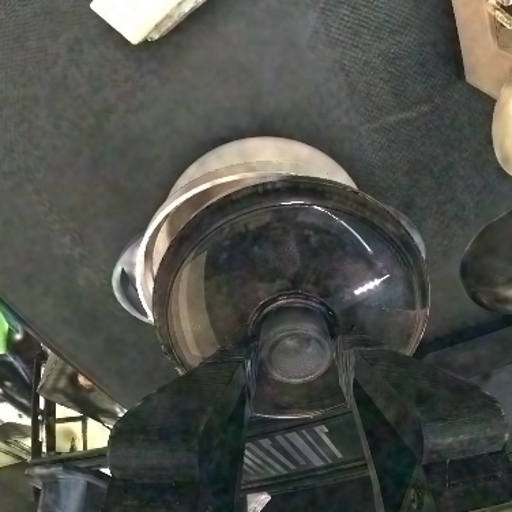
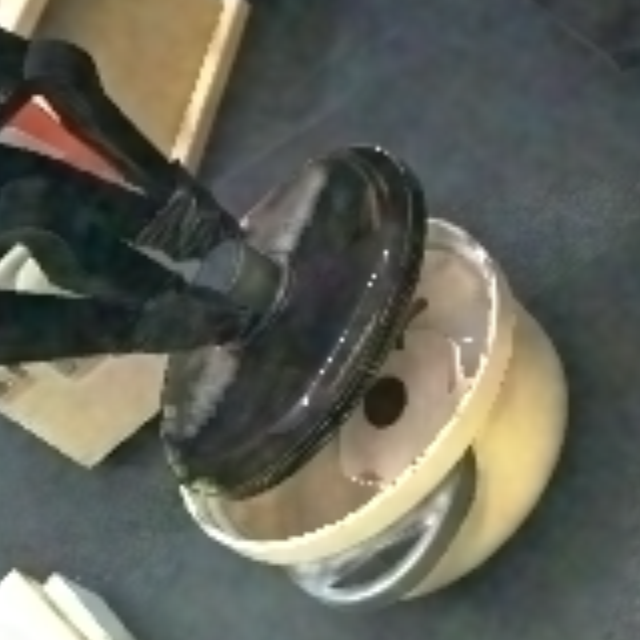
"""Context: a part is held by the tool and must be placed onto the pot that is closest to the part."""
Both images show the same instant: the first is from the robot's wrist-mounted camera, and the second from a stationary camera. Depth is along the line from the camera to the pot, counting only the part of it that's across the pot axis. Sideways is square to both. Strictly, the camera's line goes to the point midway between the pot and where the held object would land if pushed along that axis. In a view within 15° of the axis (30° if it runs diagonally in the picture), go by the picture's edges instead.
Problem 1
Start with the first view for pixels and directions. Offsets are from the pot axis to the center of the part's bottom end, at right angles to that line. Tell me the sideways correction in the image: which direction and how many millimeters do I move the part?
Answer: Left, 11.0 mm

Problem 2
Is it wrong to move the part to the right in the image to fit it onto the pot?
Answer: Yes

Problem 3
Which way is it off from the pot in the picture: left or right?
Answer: Right

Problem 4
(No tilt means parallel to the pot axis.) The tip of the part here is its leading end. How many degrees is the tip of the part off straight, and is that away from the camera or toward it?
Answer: 14.2°, away from the camera
